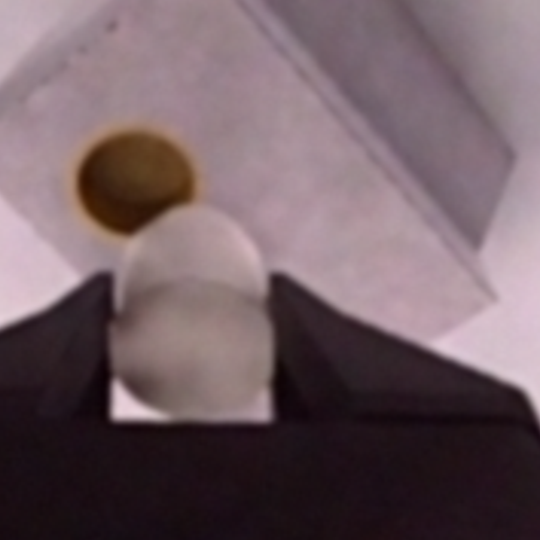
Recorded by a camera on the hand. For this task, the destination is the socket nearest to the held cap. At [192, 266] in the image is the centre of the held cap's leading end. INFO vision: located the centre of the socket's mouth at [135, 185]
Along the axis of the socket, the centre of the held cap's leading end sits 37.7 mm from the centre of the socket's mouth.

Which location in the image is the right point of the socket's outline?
[195, 188]
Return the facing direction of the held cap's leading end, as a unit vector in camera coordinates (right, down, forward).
[0.05, -0.39, 0.92]
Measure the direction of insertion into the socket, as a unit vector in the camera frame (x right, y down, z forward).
[0.05, -0.40, 0.91]
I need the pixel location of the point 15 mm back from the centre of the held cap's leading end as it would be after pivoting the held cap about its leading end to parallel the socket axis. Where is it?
[192, 313]
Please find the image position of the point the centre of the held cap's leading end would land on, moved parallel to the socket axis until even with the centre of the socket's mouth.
[191, 170]
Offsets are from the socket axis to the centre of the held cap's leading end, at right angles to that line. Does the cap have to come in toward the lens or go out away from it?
out
